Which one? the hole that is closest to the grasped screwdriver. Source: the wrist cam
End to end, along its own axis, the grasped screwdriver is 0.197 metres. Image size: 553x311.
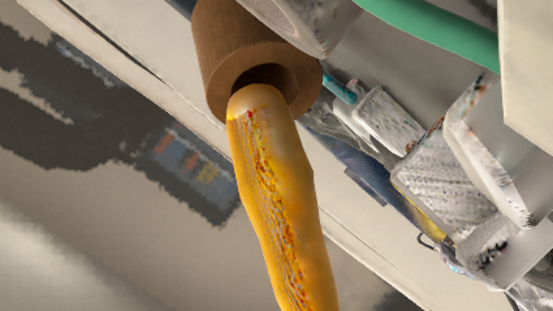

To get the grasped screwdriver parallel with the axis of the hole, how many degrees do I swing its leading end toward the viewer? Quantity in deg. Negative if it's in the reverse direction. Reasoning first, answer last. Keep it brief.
Leading end at [253, 97]
50 mm back along its center line: [288, 230]
If it were straight, that would be at [288, 227]
The difference has a component of 3.4 px away from the viewer
At about 1.83 px/mm, that's 3.4 / 1.83 = 1.9 mm
Its rear end leans asin(1.9 / 50) = 2° that way, so its leading end points toward the viewer
=> -2

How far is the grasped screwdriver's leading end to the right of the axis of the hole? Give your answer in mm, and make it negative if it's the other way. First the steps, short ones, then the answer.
Leading end at [253, 97], hole at [265, 91]
Gap along the axis ≈ 1.6 mm
Pushed straight in, it lands at [252, 93]
Its miss has a component of 13.5 px to the left
Scale that way ≈ 3.12 px/mm
Offset = 13.5 / 3.12 = 4.3 mm
=> -4.3

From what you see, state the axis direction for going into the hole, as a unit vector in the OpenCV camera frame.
[-0.23, -0.86, 0.46]

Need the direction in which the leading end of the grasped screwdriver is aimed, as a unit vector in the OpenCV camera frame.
[-0.23, -0.87, 0.43]
